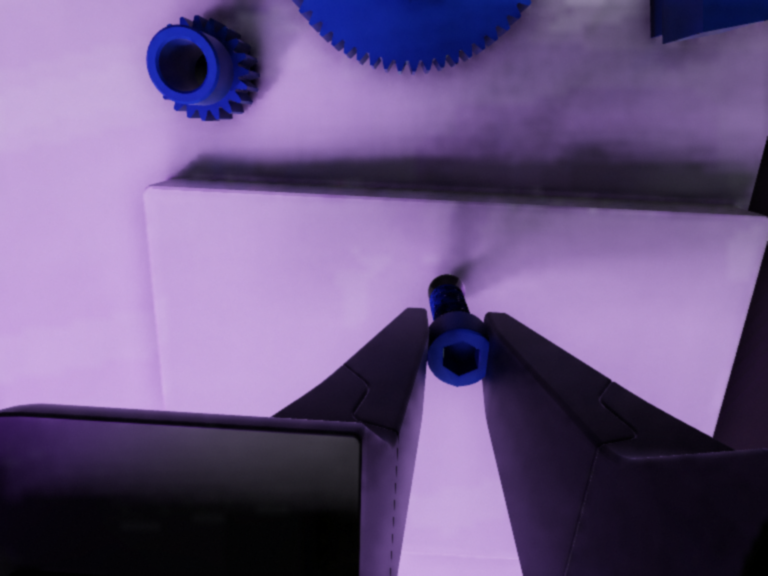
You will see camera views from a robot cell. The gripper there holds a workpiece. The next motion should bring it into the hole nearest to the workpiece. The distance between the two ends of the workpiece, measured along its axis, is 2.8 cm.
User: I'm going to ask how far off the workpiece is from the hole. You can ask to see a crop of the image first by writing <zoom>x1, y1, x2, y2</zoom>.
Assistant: <zoom>380, 220, 510, 350</zoom>
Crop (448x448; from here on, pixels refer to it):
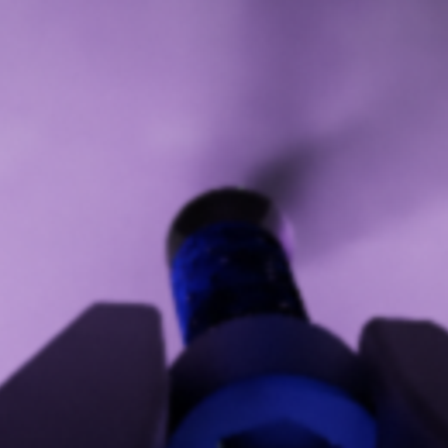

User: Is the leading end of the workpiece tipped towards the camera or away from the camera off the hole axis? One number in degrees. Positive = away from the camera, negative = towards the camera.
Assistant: -4.0

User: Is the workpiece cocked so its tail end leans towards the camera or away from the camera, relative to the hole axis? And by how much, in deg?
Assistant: Away, 4.0 deg

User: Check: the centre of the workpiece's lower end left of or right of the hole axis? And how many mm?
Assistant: 0 mm

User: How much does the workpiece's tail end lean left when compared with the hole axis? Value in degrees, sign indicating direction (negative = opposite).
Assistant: 2.4

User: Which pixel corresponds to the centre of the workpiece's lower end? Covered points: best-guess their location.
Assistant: [229, 271]

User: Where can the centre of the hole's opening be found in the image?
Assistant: [229, 248]

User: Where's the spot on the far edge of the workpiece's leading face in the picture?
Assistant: [243, 324]

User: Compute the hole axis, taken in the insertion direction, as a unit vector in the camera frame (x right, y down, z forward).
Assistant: [0.03, -0.31, 0.95]

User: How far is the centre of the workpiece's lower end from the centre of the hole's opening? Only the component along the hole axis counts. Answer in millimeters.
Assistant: 5 mm

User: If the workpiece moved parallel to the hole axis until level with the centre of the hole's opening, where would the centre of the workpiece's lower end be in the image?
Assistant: [223, 248]

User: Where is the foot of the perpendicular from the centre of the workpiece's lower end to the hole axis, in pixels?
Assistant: [235, 271]

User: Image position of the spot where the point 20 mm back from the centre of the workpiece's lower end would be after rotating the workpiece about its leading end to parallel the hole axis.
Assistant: [257, 383]

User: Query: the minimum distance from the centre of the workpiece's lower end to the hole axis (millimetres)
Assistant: 0 mm
